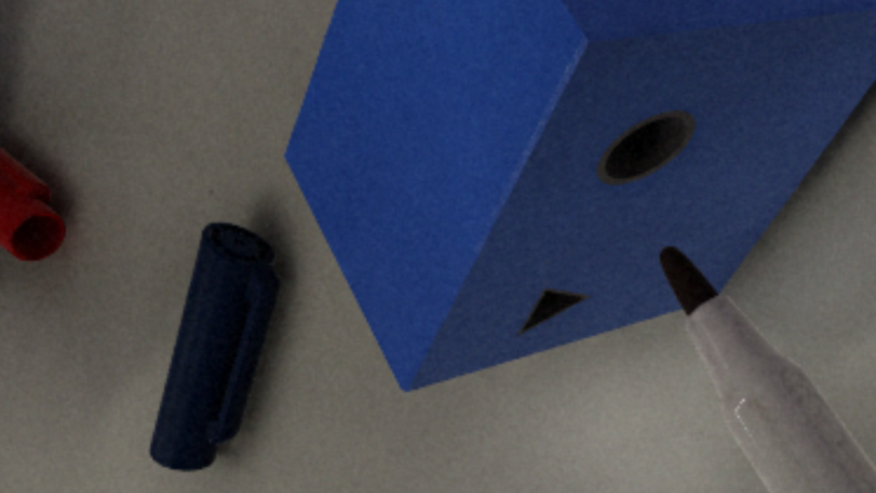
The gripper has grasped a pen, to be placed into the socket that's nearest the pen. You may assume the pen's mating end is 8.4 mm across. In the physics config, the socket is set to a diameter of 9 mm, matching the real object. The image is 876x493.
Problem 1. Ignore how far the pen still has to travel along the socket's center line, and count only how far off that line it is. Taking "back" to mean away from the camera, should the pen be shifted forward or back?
back
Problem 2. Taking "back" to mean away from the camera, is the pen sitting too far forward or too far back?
too far forward
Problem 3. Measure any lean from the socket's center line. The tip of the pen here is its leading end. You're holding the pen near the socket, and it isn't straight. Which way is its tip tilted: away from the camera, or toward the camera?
toward
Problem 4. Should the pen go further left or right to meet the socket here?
right
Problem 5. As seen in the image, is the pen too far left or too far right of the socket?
Too far left
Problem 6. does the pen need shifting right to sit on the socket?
yes
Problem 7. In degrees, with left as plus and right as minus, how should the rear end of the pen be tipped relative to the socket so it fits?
+2°
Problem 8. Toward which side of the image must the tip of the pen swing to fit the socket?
Right
